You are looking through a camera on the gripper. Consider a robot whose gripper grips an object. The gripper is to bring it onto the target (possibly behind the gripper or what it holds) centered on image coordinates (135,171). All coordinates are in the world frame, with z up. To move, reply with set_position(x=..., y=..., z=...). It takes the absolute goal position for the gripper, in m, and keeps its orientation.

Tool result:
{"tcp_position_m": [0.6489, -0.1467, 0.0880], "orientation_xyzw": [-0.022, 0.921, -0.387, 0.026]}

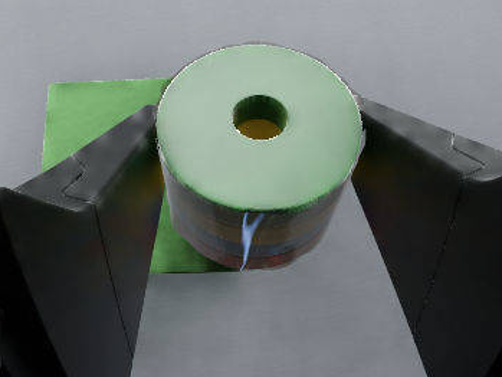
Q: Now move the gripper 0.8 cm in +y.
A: set_position(x=0.6489, y=-0.1387, z=0.0880)
